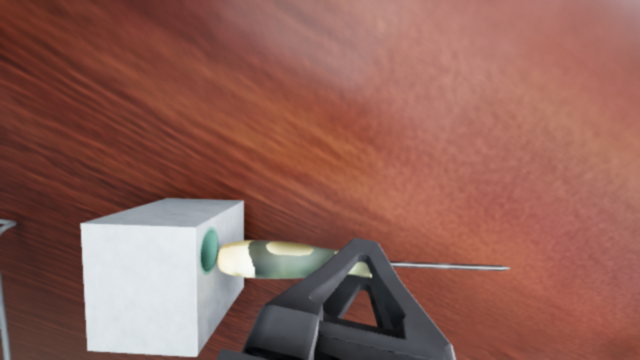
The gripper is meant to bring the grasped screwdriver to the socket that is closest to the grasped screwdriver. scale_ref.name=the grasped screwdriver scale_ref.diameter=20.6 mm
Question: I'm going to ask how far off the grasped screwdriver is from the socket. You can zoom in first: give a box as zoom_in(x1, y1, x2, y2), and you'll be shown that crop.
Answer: zoom_in(130, 160, 330, 360)
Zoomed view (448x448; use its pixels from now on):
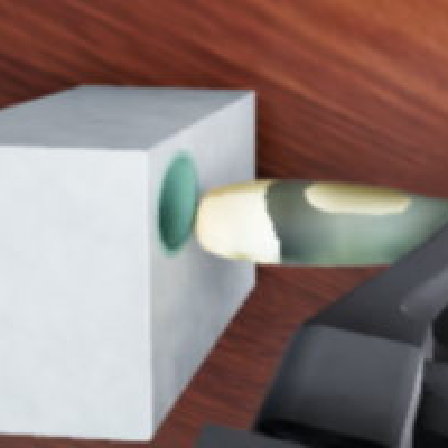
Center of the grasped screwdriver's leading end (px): (200,218)
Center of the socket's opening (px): (178,202)
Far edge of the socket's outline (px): (194,203)
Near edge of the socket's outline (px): (159,201)
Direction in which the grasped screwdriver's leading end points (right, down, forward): [-1.00, -0.02, 0.04]
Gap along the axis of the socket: 1.1 mm
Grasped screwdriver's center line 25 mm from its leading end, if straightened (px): (299,222)
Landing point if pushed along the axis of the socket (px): (196,218)
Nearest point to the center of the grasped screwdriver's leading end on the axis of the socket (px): (182,202)
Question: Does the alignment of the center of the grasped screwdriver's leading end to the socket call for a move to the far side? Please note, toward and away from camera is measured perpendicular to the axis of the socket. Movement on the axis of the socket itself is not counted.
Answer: No
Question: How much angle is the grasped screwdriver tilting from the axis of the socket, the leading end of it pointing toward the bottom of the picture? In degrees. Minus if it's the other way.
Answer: 0
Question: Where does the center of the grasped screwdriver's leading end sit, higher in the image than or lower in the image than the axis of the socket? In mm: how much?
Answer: Lower, 3.6 mm
